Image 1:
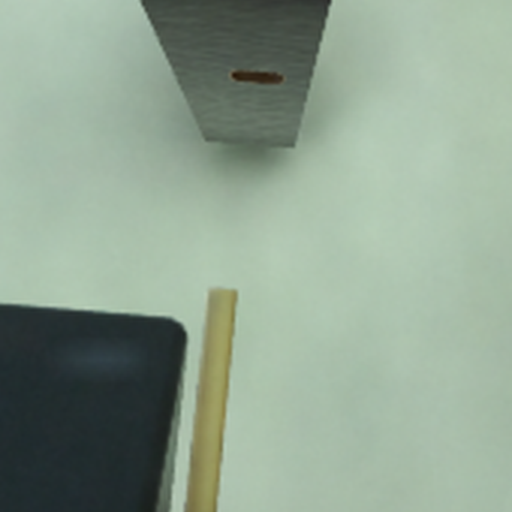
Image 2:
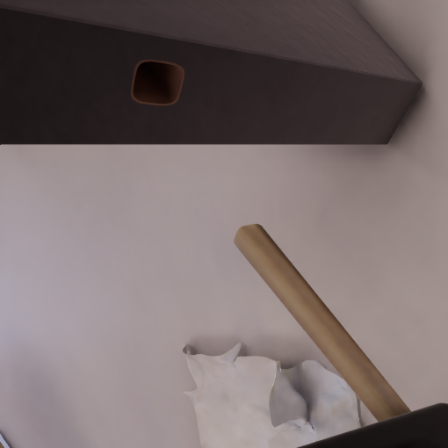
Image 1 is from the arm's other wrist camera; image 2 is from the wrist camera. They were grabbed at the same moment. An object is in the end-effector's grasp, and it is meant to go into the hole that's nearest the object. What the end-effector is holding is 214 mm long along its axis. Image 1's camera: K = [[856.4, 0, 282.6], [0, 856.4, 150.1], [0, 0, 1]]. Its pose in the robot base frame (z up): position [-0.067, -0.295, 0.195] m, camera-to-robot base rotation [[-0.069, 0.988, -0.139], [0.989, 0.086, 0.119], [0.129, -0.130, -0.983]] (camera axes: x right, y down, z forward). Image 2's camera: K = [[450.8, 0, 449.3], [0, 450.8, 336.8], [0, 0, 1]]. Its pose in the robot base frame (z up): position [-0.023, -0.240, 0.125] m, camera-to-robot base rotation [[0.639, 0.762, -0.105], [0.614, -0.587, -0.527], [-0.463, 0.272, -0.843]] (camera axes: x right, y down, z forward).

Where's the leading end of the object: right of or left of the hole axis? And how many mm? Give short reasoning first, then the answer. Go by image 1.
Leading end at (222, 288), hole at (257, 77)
Gap along the axis ≈ 30.9 mm
Pushed straight in, it lands at (239, 71)
Its miss has a component of 18.4 px left
Scale that way ≈ 6.86 px/mm
Offset = 18.4 / 6.86 = 2.7 mm
Answer: Left, 2.7 mm
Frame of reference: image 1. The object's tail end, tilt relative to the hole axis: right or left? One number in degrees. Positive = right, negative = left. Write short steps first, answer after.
Leading end at (222, 288)
20 mm back along its center line: (208, 436)
If it were straight, that would be at (210, 437)
The difference has a component of 3.1 px left
At about 7.37 px/mm, that's 3.1 / 7.37 = 0.4 mm
Its tail end leans asin(0.4 / 20) = 1° that way, so its leading end points right
Answer: -1
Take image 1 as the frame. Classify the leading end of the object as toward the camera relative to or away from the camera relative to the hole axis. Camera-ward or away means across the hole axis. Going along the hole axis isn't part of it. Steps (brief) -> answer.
Image 1: leading end at (222, 288), hole at (257, 77)
Image 2: leading end at (246, 233), hole at (158, 83)
Let g be the gap along the axis, d the offset away from image 1's camera, and s the offset to the right in image 1
s ≈ -2.7 mm
In image 1 it looks 29.5 mm out along the axis: 0.98 g + 0.22 d = 29.5
In image 2 it looks -4.1 mm across the axis (right is positive): 0.7 d + 0.71 s = -4.1
Solving: g = 30.8 mm, d = -3.1 mm
Answer: Toward
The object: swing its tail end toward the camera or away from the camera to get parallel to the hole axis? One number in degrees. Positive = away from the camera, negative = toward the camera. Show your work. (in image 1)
If it were straight, the object would be seen about 91° from end-on
It's seen about 93° from end-on
Its tail end leans 93 - 91 = 2° away from the camera, so its leading end points toward the camera
Answer: -2
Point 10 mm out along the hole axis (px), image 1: (252, 144)
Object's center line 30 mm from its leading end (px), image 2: (364, 378)
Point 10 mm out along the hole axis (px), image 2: (192, 126)
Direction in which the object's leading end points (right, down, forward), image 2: [-0.64, -0.77, 0.07]
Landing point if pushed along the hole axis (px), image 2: (136, 95)
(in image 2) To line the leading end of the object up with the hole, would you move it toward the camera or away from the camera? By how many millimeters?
Away, 0.2 mm
